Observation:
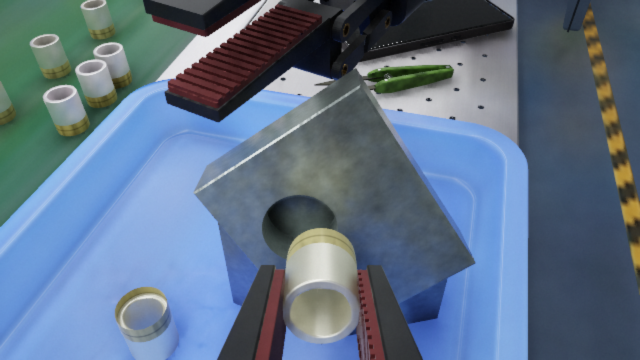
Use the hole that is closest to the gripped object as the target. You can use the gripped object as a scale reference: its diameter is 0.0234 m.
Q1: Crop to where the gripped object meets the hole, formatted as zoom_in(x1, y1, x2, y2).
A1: zoom_in(240, 140, 460, 360)
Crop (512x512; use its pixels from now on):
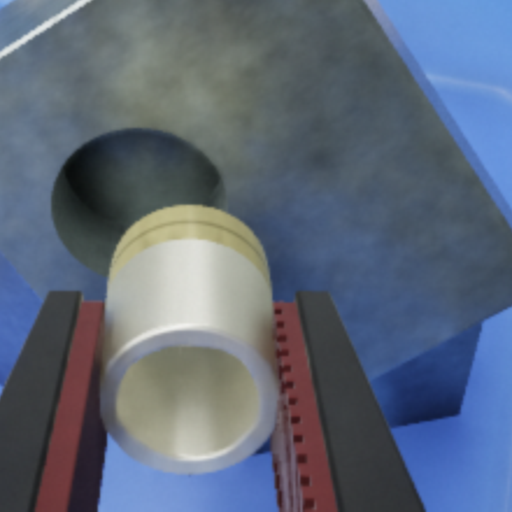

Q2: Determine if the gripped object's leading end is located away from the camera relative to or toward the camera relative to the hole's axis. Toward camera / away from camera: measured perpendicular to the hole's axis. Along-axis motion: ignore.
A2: away

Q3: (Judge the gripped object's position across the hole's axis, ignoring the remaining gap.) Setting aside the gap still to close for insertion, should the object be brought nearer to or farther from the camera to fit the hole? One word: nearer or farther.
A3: nearer

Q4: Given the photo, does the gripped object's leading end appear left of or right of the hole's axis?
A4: right

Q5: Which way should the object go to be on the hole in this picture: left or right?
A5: left

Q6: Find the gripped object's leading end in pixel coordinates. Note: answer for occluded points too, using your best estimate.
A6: (189, 273)

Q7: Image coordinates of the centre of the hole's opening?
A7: (139, 207)

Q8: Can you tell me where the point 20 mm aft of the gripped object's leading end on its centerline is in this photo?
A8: (188, 355)

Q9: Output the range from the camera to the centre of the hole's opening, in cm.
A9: 19.9 cm

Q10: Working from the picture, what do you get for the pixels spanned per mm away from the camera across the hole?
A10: 5.5

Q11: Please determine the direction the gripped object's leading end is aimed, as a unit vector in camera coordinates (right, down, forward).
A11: [0.01, -0.41, 0.91]

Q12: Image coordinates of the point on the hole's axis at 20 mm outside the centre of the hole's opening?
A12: (134, 276)

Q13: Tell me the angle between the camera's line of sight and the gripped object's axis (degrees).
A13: 33

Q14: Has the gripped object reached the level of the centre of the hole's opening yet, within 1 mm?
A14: no

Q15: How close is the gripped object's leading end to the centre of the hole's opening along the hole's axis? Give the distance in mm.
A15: 16 mm

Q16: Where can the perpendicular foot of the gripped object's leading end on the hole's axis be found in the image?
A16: (135, 261)

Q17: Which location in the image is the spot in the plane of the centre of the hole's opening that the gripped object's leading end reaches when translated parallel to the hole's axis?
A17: (189, 219)

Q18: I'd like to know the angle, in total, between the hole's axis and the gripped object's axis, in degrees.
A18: 1
